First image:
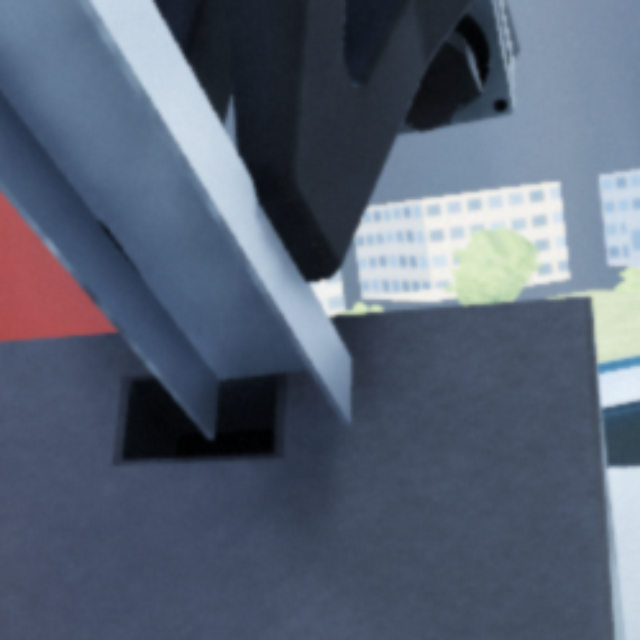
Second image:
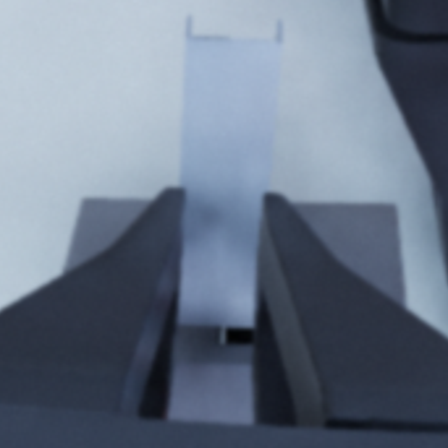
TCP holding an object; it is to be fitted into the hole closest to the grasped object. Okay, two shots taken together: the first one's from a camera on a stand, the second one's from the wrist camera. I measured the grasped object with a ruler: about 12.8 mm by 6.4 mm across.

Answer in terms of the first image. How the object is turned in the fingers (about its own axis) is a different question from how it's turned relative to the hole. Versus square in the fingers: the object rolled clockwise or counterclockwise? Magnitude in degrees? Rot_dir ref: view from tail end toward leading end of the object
0°
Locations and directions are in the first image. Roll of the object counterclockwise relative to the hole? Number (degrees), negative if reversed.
1
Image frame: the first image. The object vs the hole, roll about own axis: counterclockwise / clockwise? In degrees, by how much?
Counterclockwise, 1°
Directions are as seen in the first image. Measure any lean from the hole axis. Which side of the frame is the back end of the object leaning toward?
Left
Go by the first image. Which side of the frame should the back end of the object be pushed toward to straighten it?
Right
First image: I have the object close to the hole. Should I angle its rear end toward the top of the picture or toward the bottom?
Bottom
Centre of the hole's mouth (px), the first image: (199, 415)
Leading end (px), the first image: (279, 399)
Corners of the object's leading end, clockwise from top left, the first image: (213, 375), (351, 358), (350, 424), (208, 439)
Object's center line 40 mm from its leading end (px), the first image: (75, 103)
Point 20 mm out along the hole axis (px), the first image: (119, 319)
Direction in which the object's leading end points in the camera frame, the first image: [0.34, 0.48, 0.81]
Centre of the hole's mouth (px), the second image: (268, 328)
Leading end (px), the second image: (215, 312)
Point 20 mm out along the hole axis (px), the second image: (270, 222)
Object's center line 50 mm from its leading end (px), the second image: (234, 34)
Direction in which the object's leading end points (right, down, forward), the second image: [-0.03, 0.83, 0.56]
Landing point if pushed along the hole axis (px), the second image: (215, 327)
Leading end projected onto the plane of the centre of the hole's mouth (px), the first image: (287, 411)
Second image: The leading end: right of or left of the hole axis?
Left
